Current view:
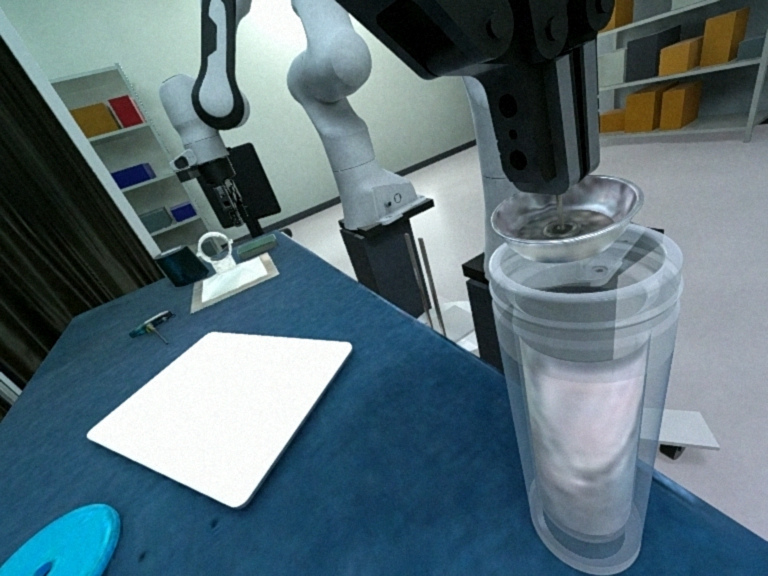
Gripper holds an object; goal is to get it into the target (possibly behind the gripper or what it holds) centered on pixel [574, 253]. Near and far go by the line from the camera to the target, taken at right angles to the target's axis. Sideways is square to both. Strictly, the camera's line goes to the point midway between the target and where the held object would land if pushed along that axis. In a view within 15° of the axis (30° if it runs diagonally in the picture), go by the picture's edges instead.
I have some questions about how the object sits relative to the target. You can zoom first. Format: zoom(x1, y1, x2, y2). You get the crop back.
zoom(458, 140, 768, 450)
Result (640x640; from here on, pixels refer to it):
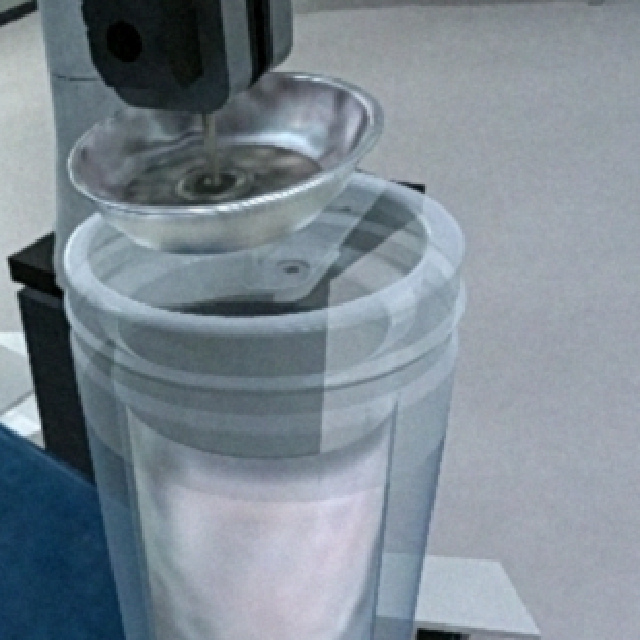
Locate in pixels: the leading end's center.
[216, 208]
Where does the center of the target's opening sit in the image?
[239, 233]
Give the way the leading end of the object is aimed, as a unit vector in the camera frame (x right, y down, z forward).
[0.36, 0.77, 0.53]
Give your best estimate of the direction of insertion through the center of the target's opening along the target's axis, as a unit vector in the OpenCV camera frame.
[0.27, 0.84, 0.47]
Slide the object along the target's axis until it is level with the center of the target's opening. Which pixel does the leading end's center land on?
[217, 232]
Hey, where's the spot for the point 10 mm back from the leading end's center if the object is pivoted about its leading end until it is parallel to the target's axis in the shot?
[215, 157]
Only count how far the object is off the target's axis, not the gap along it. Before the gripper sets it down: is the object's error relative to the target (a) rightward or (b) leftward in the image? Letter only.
b
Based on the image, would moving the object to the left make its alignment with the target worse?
Yes
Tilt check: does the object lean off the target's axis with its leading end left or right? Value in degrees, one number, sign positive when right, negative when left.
3
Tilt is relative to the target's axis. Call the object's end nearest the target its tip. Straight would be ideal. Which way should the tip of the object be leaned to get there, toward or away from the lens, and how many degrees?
Toward the lens, 7°
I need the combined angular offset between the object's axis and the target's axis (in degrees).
7
